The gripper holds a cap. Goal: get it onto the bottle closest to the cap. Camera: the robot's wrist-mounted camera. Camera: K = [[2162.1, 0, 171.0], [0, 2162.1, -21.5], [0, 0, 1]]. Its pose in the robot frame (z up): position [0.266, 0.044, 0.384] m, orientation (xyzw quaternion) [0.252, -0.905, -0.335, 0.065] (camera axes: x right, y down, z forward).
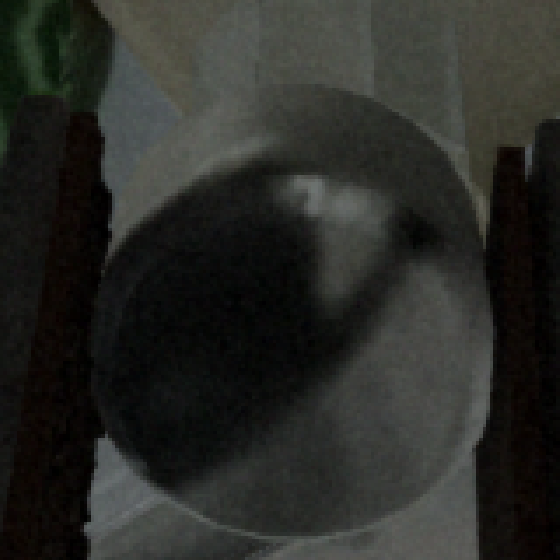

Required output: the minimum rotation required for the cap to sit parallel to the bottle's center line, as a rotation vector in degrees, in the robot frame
[-18, -12, 0]
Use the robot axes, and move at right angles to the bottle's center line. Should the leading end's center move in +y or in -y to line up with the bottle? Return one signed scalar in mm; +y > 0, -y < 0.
-1.1
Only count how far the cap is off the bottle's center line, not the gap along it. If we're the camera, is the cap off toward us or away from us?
toward us
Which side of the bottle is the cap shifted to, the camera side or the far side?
The camera side, 0.6 mm.
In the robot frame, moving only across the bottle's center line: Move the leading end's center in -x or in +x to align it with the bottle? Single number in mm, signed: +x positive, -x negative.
-2.8
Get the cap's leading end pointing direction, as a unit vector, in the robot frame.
[-0.21, 0.31, -0.93]
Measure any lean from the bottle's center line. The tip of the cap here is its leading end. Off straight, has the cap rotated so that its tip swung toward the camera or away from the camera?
Away from the camera
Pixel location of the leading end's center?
(295, 256)
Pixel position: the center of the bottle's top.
(332, 203)
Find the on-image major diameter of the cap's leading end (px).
372
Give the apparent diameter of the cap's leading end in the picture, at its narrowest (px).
337
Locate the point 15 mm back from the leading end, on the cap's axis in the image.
(292, 343)
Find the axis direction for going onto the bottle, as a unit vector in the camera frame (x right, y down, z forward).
[0.05, -0.64, 0.77]
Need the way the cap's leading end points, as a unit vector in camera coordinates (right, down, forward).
[0.07, -0.31, 0.95]
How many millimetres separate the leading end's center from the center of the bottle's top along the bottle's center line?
6.6 mm
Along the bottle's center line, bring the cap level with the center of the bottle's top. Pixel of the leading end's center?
(296, 198)
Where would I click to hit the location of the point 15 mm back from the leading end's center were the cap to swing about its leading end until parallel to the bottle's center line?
(294, 403)
